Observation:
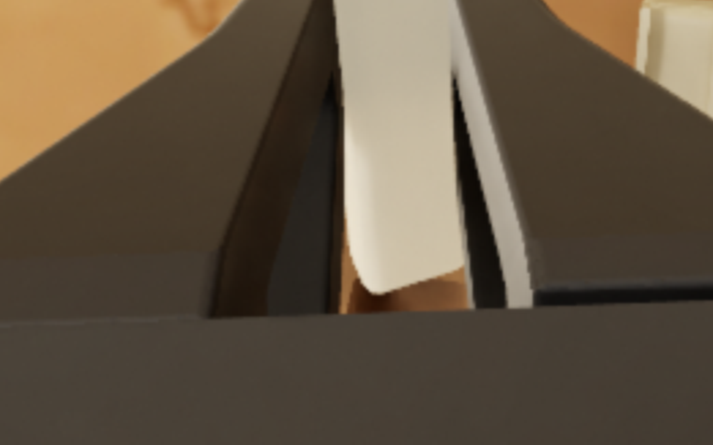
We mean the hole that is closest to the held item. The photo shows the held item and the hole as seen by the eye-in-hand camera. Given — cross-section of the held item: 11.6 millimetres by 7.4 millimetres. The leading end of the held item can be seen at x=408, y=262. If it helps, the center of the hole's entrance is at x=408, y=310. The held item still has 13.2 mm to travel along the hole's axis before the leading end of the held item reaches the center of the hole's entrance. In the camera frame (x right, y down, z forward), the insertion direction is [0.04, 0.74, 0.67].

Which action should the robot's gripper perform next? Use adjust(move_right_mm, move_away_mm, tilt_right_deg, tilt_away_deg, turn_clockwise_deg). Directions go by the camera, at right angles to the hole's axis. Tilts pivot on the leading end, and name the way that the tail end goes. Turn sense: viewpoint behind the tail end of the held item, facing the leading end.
adjust(-0.2, 3.4, 1, -1, 29)

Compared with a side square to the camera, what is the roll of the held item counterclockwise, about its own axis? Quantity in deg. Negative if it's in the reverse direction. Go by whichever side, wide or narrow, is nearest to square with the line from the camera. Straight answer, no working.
16

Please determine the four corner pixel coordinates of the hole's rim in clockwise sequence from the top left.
x=356, y=268, x=474, y=283, x=462, y=353, x=340, y=336

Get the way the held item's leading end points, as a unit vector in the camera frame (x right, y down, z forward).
[0.07, 0.75, 0.66]

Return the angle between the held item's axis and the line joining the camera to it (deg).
38

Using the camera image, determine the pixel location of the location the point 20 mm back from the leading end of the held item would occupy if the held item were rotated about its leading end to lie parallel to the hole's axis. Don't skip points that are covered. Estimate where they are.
x=404, y=138

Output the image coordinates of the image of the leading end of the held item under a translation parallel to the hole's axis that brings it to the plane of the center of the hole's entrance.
x=411, y=335
